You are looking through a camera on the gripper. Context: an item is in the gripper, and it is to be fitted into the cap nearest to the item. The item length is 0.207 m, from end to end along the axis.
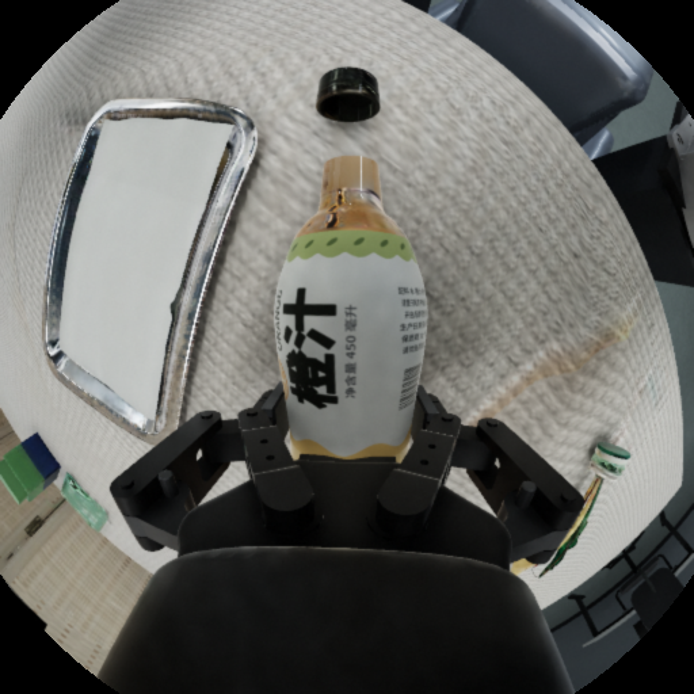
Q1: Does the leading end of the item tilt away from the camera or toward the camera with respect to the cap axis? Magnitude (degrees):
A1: Away, 4 deg

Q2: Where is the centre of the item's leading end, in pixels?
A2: (350, 167)

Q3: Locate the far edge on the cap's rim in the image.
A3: (348, 121)

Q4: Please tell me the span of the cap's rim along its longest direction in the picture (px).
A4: 58 px

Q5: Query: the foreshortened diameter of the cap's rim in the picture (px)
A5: 28 px

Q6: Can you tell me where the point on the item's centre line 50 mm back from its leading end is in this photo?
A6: (351, 267)

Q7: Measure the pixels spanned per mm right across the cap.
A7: 2.0

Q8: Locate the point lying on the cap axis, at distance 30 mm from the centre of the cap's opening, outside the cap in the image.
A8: (347, 159)

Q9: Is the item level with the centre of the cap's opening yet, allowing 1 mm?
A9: No

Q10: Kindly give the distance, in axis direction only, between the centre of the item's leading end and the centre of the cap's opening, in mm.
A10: 33.5 mm

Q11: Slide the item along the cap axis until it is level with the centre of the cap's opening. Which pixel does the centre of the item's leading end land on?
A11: (351, 110)

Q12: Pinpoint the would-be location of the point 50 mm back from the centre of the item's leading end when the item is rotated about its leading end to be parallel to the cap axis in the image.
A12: (349, 268)

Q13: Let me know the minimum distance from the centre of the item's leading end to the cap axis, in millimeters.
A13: 2.7 mm
